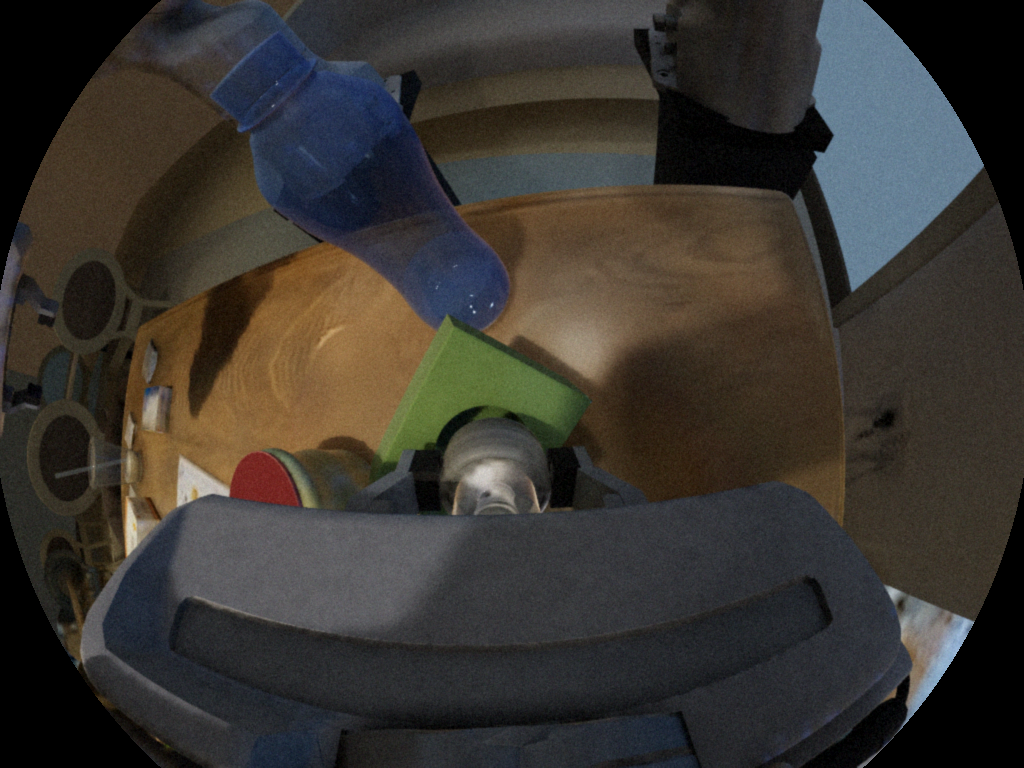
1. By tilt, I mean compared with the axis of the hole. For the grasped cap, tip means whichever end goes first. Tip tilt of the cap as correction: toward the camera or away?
As correction, the tip should be tilted 4° toward the camera.
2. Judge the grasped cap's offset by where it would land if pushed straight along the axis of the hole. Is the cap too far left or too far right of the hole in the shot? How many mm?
Right, 2.4 mm
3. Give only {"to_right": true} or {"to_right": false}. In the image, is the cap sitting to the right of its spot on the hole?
{"to_right": true}
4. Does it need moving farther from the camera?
Yes.
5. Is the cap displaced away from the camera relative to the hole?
No
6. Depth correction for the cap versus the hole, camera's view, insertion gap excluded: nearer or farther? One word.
farther
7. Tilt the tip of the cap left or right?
Left
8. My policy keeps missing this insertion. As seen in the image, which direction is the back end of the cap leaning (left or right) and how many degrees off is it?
Left, 11 degrees
